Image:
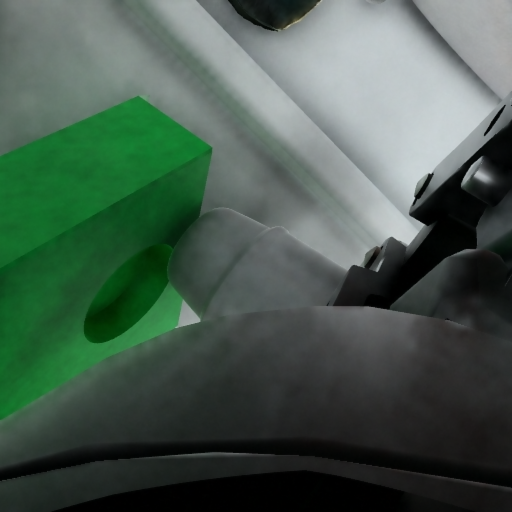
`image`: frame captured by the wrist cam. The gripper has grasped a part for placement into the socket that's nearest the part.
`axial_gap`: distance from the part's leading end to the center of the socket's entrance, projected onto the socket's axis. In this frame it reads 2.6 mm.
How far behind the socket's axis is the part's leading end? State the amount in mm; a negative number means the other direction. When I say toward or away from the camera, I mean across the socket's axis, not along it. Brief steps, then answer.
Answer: Leading end at (192, 240), socket at (132, 294)
Gap along the axis ≈ 2.6 mm
Pushed straight in, it lands at (185, 235)
Its miss has a component of 3.8 px away from the viewer
Scale that way ≈ 1.38 px/mm
Offset = 3.8 / 1.38 = 2.8 mm
So: 2.8
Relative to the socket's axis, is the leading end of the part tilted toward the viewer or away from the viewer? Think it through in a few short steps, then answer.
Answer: If it were straight, the part would be seen about 67° from end-on
It's seen about 72° from end-on
Its tail end leans 72 - 67 = 5° away from the viewer, so its leading end points toward the viewer
So: Toward
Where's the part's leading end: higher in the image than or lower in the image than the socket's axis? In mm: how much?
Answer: Higher, 23.7 mm
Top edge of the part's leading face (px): (218, 207)
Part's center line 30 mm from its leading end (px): (269, 299)
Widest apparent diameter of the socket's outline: 125 px
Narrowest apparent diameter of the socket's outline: 51 px
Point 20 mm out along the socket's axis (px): (181, 335)
